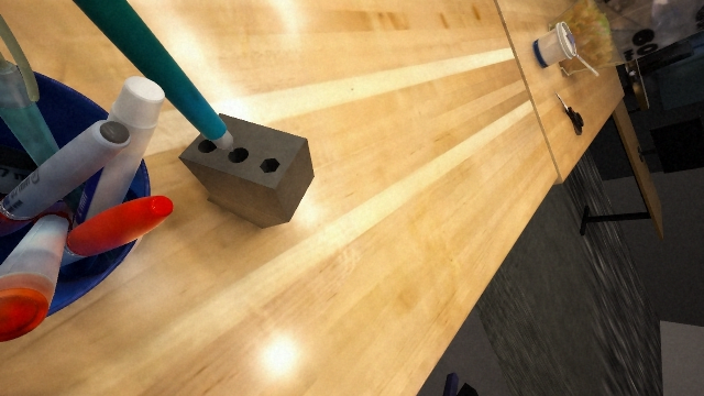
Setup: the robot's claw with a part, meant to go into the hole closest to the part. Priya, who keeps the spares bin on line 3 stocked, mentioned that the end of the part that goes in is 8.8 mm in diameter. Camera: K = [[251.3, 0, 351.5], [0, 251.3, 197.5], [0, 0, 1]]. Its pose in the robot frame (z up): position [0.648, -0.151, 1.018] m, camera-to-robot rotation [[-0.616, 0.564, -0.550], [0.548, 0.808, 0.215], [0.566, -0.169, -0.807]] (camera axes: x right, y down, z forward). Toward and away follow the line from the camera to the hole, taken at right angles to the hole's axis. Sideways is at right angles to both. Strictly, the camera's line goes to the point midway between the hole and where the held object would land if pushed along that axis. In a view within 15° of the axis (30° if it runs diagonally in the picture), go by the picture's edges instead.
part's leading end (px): x=232, y=151
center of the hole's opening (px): x=238, y=155
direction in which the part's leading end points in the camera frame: [0.11, 0.44, 0.89]
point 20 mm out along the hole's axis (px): x=222, y=126
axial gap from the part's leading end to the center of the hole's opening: 5 mm
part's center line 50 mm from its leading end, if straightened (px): x=174, y=51
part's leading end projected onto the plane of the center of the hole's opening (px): x=236, y=157
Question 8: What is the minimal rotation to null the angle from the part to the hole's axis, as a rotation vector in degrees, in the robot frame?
[-2, -7, -5]
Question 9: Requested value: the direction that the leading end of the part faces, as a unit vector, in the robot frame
[-0.31, 0.60, -0.73]
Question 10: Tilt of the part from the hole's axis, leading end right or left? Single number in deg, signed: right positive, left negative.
8.5
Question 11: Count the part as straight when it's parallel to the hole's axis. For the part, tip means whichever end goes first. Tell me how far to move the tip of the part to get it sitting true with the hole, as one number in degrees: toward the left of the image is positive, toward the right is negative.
8.5°
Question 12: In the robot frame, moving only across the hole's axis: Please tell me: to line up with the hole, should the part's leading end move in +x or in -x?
-x
